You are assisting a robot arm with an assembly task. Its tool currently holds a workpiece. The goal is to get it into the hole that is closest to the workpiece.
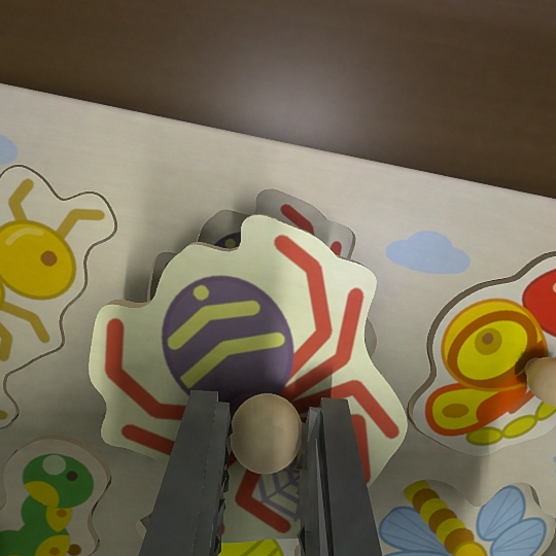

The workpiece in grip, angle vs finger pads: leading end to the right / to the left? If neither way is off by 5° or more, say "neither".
neither
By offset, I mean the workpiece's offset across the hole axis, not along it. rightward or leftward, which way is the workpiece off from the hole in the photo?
leftward
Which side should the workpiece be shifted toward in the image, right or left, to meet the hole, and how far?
Right, 3.7 mm
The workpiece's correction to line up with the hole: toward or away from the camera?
Toward
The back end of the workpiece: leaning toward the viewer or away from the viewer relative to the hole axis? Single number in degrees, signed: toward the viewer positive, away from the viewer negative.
3
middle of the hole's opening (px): [270, 316]
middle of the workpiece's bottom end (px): [258, 381]
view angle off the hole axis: 21°
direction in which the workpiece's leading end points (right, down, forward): [-0.07, -0.13, 0.99]
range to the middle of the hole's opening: 11.4 cm
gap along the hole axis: 29.8 mm
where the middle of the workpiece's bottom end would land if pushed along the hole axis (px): [256, 324]
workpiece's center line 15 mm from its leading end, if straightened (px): [260, 428]
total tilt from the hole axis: 3°
